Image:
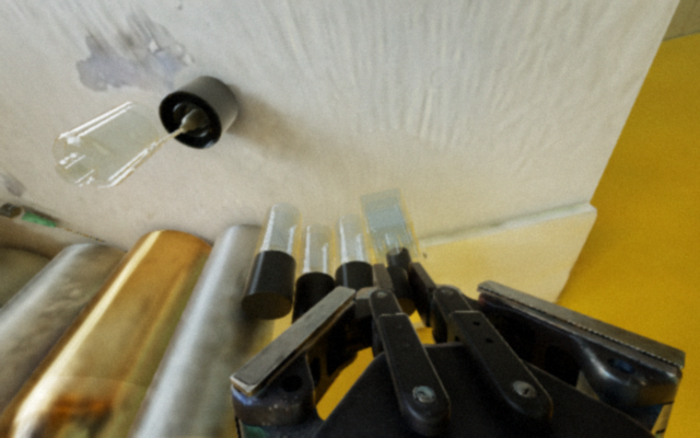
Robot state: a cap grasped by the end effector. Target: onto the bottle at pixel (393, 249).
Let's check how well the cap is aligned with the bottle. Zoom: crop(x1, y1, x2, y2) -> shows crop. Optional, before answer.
crop(340, 220, 460, 340)
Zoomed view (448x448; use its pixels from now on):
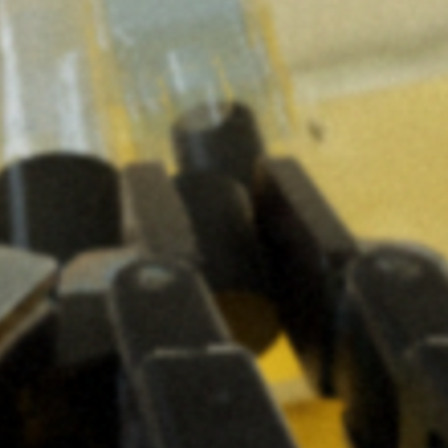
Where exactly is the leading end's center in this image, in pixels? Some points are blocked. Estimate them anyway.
(194, 208)
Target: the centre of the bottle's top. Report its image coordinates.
(200, 109)
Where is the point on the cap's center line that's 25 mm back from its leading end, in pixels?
(222, 319)
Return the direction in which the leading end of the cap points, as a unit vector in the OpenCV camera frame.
[-0.04, -0.53, 0.85]
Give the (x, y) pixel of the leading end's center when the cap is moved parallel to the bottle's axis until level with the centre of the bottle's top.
(176, 135)
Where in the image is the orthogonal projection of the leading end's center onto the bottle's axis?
(220, 182)
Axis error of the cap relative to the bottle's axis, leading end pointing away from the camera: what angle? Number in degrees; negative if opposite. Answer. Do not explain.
7
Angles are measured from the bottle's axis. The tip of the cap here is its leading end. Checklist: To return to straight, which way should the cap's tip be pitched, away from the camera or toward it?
The tip should be pitched 7° toward the camera.
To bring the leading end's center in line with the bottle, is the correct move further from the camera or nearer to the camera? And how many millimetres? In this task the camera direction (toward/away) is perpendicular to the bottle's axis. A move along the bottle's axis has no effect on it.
nearer, 6 mm
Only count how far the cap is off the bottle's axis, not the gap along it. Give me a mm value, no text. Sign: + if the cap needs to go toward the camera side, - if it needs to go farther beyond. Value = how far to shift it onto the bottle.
6
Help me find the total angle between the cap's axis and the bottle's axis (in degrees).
7°
